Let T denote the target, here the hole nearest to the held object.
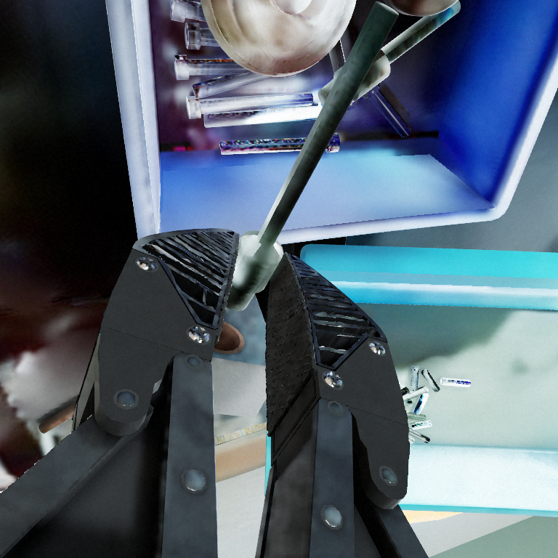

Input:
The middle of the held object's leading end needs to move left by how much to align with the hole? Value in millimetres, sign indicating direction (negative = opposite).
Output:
-0.2
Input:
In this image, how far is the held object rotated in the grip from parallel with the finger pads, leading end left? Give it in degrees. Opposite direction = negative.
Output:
-1
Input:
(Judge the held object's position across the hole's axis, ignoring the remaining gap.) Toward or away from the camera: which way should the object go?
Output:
Away from the camera
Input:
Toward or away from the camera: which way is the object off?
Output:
Toward the camera
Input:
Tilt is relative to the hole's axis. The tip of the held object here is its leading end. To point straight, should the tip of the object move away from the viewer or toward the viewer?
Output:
toward
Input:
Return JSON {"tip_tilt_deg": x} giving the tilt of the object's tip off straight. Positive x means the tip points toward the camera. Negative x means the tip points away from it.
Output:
{"tip_tilt_deg": -16}
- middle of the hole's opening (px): [218, 335]
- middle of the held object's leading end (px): [234, 299]
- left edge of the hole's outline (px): [197, 325]
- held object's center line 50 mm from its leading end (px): [285, 203]
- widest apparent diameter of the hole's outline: 46 px
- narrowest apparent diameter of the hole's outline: 26 px
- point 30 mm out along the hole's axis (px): [245, 277]
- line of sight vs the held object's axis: 44 degrees
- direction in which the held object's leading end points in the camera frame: [-0.39, 0.65, 0.65]
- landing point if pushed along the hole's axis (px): [216, 339]
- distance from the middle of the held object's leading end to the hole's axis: 3.3 mm
